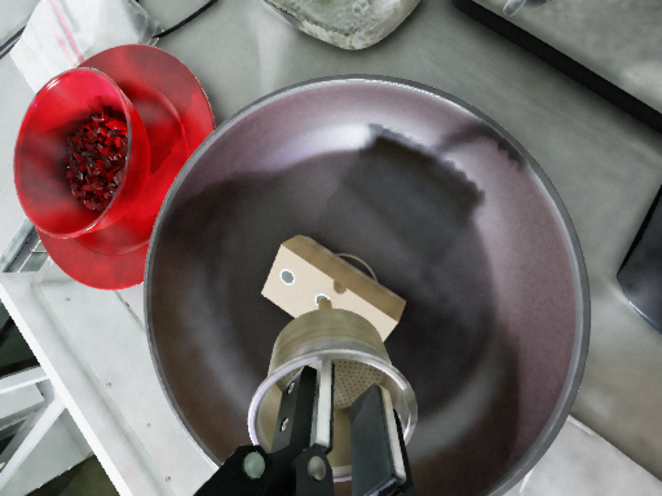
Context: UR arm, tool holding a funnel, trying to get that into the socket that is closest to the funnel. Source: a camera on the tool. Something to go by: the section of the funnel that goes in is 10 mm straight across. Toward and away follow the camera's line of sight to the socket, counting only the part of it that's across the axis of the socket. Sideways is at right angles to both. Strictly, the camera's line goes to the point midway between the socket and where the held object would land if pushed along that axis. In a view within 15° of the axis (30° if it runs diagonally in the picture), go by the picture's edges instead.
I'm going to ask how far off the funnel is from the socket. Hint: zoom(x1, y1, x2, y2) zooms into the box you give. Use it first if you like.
zoom(260, 240, 390, 370)
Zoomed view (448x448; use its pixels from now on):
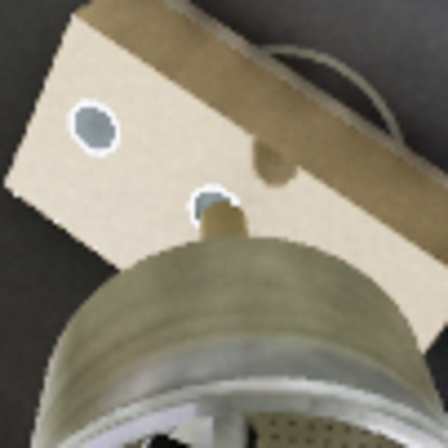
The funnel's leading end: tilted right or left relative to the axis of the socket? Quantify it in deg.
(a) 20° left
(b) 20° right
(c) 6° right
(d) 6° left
a
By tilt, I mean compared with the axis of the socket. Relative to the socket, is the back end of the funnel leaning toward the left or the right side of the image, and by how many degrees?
Toward the right side, 20 degrees
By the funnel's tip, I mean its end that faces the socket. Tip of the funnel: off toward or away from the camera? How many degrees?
Away, 18°
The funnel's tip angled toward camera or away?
away
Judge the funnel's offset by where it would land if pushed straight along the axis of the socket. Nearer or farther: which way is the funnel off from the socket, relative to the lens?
Nearer
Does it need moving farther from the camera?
Yes.
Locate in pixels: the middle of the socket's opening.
(215, 213)
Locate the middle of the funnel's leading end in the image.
(222, 222)
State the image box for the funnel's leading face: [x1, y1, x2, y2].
[198, 200, 247, 244]
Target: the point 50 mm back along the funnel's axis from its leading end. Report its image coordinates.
(235, 379)
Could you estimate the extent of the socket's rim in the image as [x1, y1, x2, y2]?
[193, 190, 239, 236]
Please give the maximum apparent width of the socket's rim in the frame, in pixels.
51 px
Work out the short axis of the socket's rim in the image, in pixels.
40 px
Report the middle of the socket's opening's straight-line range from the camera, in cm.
22.5 cm
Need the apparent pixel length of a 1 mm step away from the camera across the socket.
3.6
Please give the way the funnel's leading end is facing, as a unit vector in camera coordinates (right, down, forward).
[-0.06, -0.31, 0.95]
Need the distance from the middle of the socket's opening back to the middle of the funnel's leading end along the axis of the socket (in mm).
9 mm
